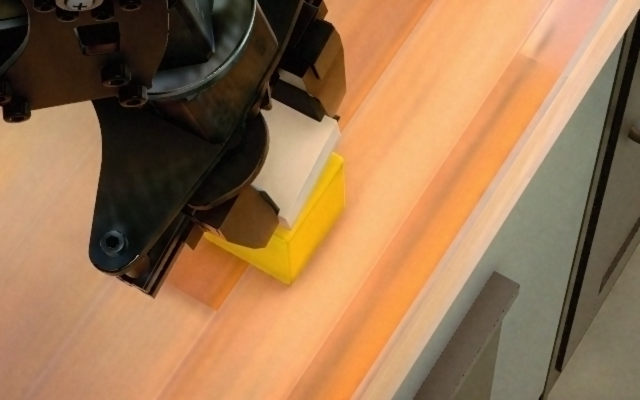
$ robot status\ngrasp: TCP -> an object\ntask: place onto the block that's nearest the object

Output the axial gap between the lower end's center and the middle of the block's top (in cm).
0.9 cm

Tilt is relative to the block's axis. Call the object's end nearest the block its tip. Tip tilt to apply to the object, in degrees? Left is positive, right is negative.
+5°

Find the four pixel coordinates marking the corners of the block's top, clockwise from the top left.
(253, 107), (346, 157), (287, 242), (192, 190)

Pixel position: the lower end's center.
(267, 159)

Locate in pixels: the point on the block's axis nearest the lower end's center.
(268, 158)

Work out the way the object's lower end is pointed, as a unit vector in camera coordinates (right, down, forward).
[0.08, 0.23, 0.97]

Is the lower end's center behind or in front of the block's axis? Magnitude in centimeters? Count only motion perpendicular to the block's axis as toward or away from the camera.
0.0 cm

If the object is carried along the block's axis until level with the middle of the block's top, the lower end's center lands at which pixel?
(269, 175)

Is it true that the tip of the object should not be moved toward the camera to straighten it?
No

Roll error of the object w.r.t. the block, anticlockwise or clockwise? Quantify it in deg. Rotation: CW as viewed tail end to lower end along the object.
Anticlockwise, 4°

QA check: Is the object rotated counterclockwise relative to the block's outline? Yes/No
Yes

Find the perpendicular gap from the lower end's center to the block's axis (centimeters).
0.0 cm
